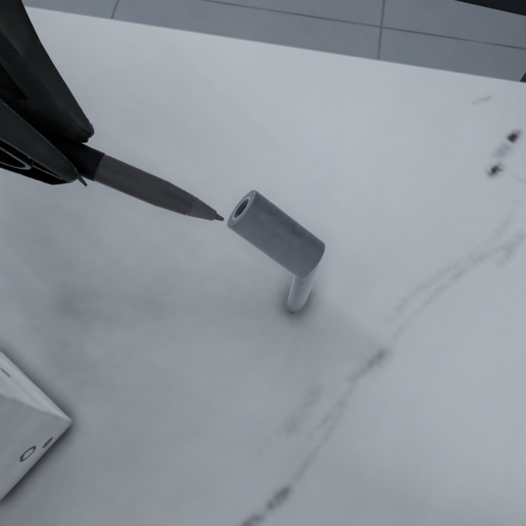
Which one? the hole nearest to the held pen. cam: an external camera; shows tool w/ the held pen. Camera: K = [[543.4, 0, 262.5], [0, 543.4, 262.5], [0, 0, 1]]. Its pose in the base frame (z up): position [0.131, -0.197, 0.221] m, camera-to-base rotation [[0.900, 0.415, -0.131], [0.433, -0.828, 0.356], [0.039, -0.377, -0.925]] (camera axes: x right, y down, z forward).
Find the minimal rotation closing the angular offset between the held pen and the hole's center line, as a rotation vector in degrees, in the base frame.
[-4, 13, -8]
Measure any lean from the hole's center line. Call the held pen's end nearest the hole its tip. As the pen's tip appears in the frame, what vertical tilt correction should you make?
Tip tilted down
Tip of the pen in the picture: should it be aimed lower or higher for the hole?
lower
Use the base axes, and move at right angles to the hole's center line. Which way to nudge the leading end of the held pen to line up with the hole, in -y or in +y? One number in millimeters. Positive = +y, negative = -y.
6.4
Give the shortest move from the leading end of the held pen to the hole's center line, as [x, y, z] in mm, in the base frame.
[0.8, 6.4, 1.5]
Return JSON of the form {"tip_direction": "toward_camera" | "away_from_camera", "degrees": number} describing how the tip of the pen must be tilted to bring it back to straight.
{"tip_direction": "away_from_camera", "degrees": 8}
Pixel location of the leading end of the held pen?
(224, 219)
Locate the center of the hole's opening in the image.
(241, 208)
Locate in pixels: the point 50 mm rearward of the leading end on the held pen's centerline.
(78, 158)
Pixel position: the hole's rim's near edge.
(243, 210)
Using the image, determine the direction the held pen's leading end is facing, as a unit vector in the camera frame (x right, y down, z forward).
[0.91, 0.37, 0.18]
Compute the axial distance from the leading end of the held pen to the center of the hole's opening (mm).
2.8 mm
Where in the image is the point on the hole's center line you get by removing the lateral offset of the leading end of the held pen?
(234, 203)
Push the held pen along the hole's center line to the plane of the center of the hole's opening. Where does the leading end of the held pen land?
(230, 224)
